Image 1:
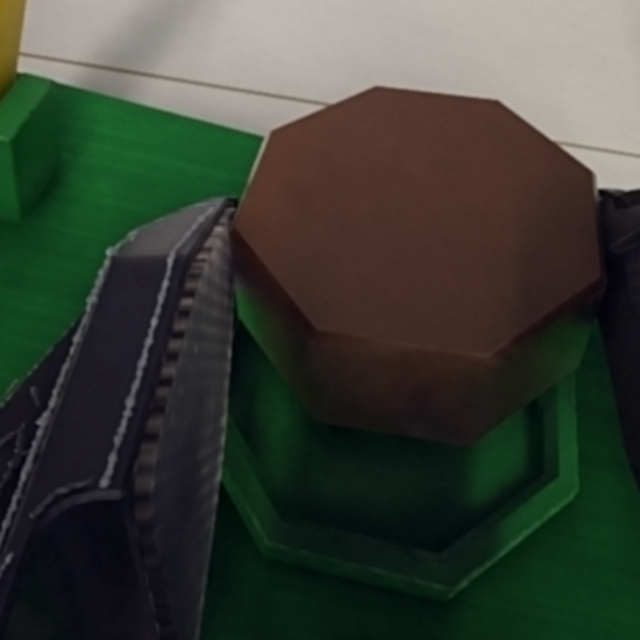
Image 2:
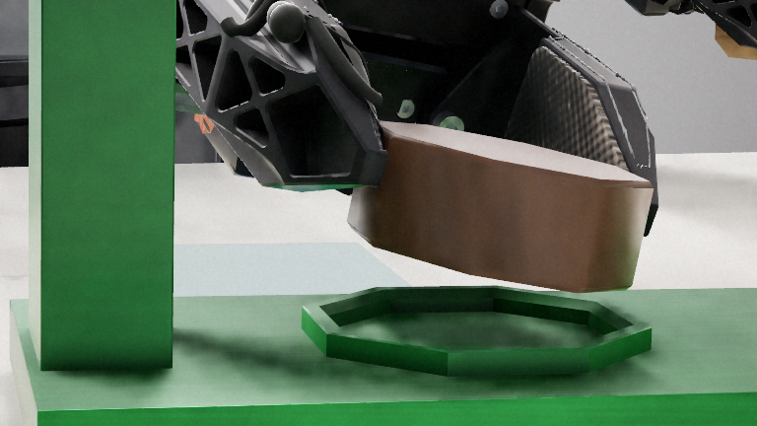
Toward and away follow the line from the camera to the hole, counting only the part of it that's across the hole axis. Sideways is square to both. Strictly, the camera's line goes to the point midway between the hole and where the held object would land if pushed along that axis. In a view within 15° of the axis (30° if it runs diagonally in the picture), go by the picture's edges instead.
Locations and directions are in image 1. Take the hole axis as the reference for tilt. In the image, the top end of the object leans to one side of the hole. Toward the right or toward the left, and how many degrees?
Toward the left, 10°
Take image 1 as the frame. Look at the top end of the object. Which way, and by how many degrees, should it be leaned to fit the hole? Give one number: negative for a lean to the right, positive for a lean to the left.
-10°
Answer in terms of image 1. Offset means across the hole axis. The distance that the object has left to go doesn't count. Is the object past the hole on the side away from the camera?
Yes
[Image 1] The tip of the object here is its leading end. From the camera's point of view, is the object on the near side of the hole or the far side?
The far side.
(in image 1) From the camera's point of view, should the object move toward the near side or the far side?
Toward the near side.
